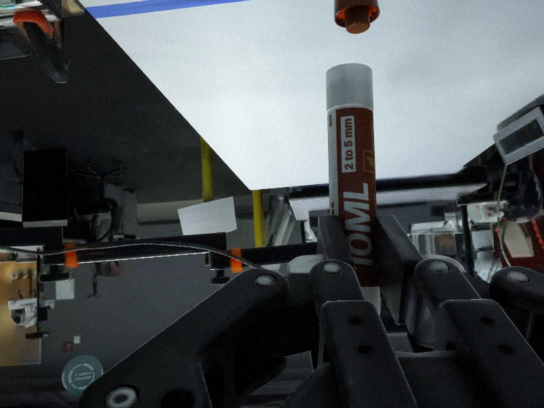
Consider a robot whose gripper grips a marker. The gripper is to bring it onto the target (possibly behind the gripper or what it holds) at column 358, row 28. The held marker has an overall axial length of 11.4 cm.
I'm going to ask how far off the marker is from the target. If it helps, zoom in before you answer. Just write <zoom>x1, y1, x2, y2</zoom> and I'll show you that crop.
<zoom>250, 0, 500, 250</zoom>
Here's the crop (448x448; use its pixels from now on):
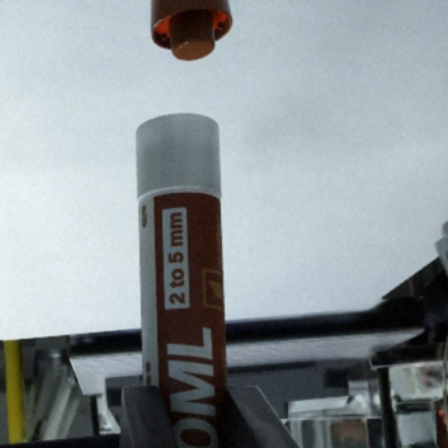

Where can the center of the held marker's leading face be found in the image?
[176, 130]

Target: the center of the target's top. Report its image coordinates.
[193, 51]

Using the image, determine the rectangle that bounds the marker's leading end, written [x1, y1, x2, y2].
[135, 112, 218, 146]

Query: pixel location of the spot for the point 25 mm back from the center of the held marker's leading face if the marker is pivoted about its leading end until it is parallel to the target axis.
[188, 241]

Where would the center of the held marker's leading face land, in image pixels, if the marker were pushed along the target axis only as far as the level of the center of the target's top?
[166, 27]

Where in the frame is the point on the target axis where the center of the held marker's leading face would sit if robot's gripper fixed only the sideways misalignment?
[203, 148]

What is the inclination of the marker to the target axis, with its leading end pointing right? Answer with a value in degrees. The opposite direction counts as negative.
3.7

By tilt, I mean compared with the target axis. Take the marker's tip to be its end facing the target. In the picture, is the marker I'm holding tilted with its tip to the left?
No

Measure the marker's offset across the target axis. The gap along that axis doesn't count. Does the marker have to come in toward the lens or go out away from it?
out

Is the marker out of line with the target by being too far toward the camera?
Yes

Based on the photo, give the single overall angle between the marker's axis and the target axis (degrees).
3.7
